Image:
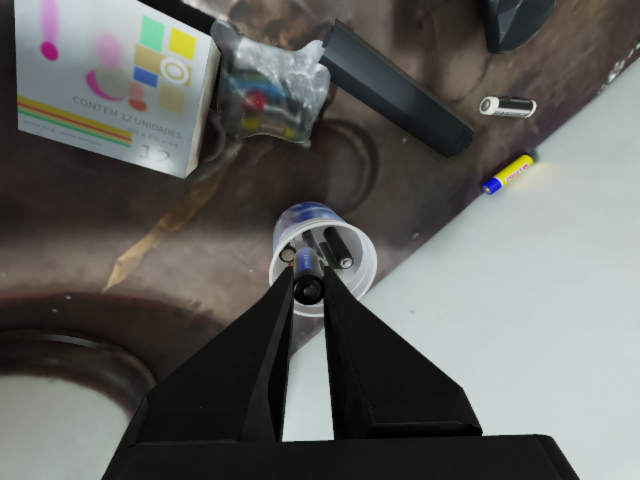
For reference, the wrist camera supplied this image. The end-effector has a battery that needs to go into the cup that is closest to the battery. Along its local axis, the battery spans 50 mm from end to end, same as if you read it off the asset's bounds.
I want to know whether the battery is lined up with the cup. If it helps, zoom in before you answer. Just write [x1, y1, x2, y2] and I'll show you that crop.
[170, 70, 450, 350]
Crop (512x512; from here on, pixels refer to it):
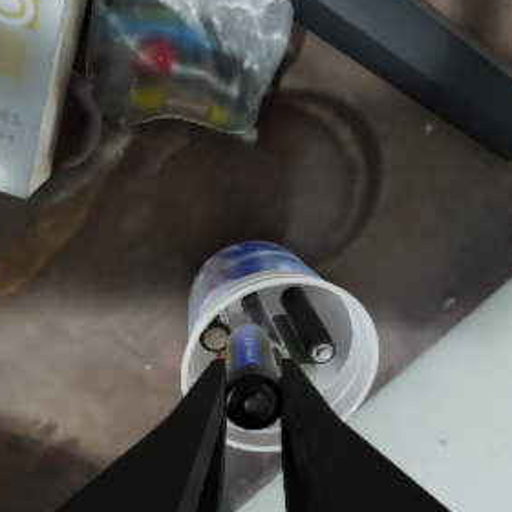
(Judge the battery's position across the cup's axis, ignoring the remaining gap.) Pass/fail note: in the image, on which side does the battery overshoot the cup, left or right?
Left
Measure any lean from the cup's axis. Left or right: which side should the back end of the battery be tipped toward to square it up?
Right
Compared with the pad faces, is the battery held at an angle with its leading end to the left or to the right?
left
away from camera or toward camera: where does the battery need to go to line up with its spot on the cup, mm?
away from camera, 31.4 mm
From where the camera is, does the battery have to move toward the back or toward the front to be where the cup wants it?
back
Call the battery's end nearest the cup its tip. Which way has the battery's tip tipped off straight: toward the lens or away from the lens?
Away from the lens, by 15°.
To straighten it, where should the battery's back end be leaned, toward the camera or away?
It should be leaned away from the camera.
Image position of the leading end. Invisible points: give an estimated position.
(248,343)
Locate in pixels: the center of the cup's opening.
(284,372)
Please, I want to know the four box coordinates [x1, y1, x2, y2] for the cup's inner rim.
[187, 283, 373, 447]
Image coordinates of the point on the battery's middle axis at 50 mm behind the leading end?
(254,405)
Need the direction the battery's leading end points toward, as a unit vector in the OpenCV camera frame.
[-0.08, -0.22, 0.97]
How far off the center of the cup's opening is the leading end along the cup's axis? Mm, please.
20.7 mm
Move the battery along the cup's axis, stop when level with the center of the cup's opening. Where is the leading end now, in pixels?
(238,316)
